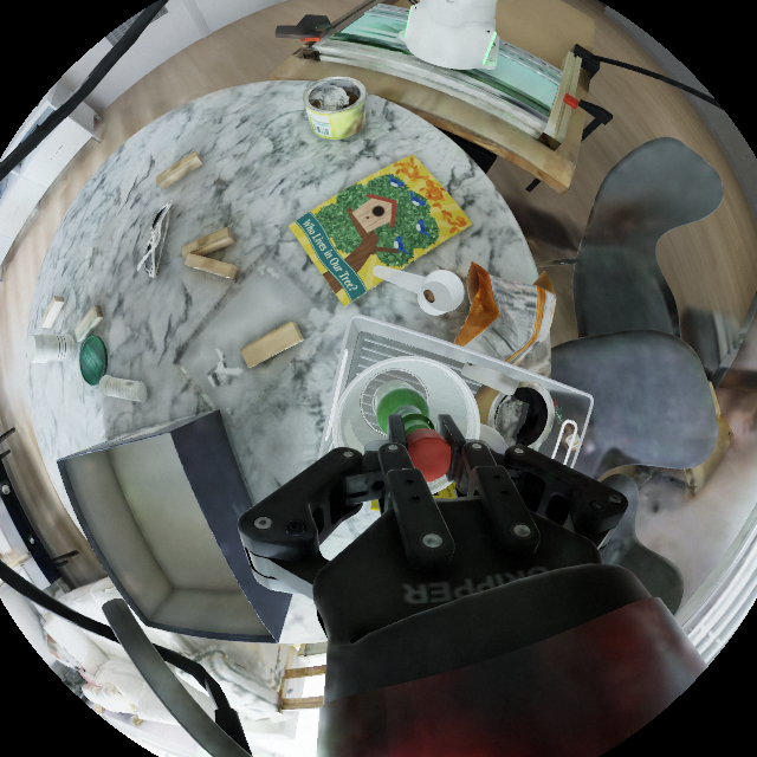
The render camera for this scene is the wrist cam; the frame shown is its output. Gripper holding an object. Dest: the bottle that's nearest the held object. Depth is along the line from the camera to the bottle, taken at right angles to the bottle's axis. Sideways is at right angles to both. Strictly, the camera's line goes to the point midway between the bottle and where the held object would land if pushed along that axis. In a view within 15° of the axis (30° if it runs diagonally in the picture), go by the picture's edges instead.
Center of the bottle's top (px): [418, 440]
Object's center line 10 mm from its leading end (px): [426, 457]
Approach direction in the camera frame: [-0.02, -0.08, 1.00]
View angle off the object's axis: 23 degrees
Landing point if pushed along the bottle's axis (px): [414, 433]

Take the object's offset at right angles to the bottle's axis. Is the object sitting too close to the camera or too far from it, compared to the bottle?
Too close

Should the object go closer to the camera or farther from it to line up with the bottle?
Farther
